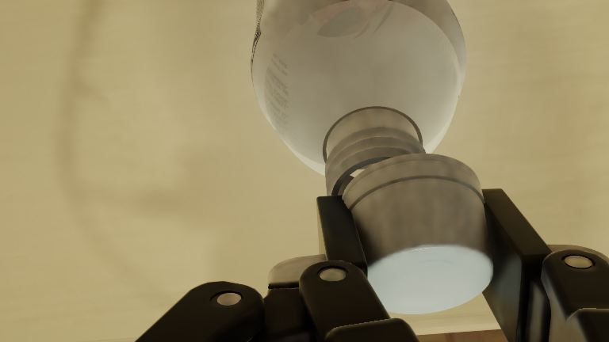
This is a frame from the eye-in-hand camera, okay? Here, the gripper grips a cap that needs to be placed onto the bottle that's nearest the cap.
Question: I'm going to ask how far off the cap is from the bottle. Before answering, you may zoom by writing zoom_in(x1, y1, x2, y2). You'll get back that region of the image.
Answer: zoom_in(250, 82, 510, 342)
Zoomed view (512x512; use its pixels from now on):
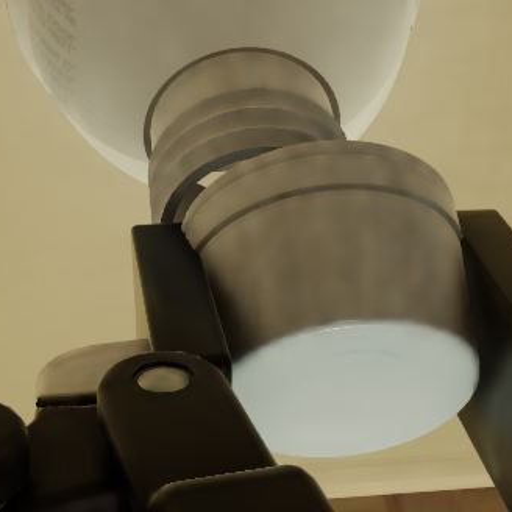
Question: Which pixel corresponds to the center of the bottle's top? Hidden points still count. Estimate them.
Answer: [259, 227]
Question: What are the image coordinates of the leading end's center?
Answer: [315, 227]
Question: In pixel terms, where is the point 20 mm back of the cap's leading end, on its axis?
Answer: [342, 371]
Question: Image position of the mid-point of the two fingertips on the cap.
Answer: [310, 290]
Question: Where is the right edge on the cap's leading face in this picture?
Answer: [453, 203]
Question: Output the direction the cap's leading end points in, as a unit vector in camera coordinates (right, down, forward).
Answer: [-0.05, -0.77, 0.63]
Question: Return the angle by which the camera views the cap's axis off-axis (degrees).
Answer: 54°
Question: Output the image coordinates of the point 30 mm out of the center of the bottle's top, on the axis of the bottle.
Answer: [292, 405]
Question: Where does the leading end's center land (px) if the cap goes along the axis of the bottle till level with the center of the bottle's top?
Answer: [309, 201]
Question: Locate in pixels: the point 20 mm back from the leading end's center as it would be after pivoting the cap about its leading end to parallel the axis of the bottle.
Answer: [342, 344]
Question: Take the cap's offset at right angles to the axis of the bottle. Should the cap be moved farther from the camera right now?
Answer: Yes
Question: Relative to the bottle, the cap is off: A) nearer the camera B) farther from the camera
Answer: A
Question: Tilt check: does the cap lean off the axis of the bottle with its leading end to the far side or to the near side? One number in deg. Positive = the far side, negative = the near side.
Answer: -13
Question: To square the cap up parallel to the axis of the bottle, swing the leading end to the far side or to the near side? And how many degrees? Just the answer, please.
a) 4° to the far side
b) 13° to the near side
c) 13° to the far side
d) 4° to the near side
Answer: c
